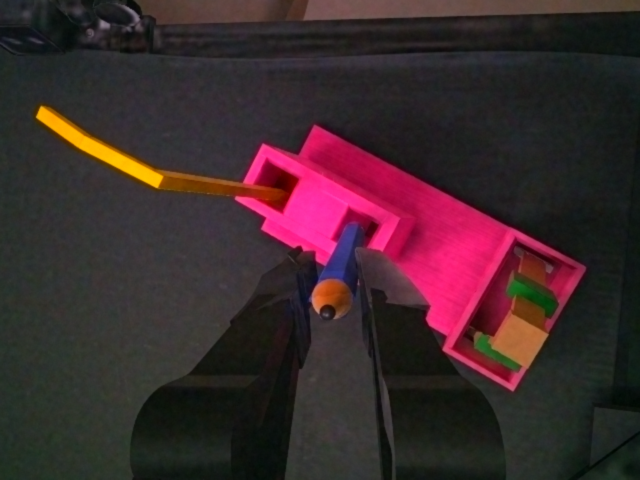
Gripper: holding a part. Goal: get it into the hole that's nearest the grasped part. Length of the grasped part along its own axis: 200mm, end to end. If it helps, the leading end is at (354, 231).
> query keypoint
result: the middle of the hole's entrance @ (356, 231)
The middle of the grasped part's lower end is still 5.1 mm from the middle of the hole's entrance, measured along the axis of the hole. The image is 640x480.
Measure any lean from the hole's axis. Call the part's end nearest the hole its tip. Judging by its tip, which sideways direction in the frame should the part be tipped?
Right

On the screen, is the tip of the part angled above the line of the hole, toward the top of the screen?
Yes

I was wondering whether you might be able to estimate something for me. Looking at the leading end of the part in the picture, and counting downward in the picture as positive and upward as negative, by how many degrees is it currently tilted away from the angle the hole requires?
-4°

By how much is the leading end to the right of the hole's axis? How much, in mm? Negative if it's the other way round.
0

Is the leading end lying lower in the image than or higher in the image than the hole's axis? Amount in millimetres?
0 mm
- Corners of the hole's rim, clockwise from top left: (348, 205), (382, 223), (364, 257), (330, 238)
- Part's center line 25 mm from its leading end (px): (352, 236)
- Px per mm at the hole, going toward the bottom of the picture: 1.9
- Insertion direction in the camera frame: [0.24, -0.03, 0.97]
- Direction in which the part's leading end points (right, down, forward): [0.08, -0.10, 0.99]
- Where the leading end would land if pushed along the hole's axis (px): (356, 231)
